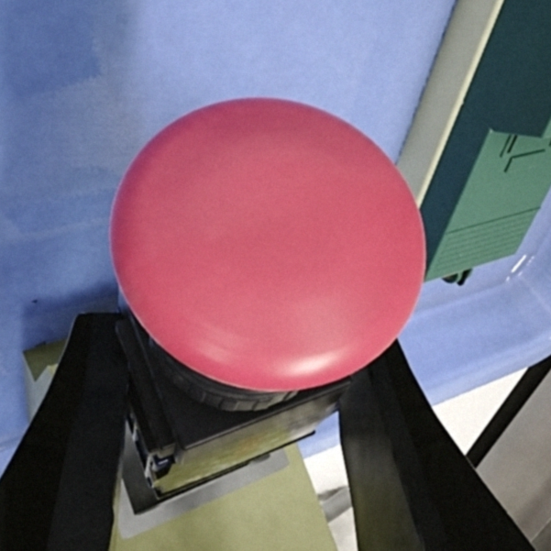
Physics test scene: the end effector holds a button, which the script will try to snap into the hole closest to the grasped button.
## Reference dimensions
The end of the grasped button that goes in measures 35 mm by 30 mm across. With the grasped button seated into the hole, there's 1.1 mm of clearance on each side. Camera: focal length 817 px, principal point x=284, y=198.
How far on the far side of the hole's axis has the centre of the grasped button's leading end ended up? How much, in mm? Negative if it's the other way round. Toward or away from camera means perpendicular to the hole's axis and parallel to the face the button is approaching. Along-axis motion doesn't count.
-6.6

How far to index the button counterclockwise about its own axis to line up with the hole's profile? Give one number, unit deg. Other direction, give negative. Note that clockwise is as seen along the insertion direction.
+1

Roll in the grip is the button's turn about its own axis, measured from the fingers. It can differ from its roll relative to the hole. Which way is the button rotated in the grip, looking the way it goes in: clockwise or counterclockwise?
counterclockwise

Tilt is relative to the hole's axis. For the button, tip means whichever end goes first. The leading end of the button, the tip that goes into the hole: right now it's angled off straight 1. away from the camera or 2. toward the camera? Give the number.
1

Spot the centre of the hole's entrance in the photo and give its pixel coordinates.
x=183, y=422

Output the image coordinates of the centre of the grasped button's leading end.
x=210, y=395

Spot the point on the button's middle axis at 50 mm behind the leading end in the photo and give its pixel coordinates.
x=245, y=302

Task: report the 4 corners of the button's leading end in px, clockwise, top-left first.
x=107, y=355, x=257, y=304, x=314, y=435, x=157, y=500

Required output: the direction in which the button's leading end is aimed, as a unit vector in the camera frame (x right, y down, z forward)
[-0.18, 0.48, 0.86]

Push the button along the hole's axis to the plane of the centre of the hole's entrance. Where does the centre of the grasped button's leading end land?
x=156, y=425
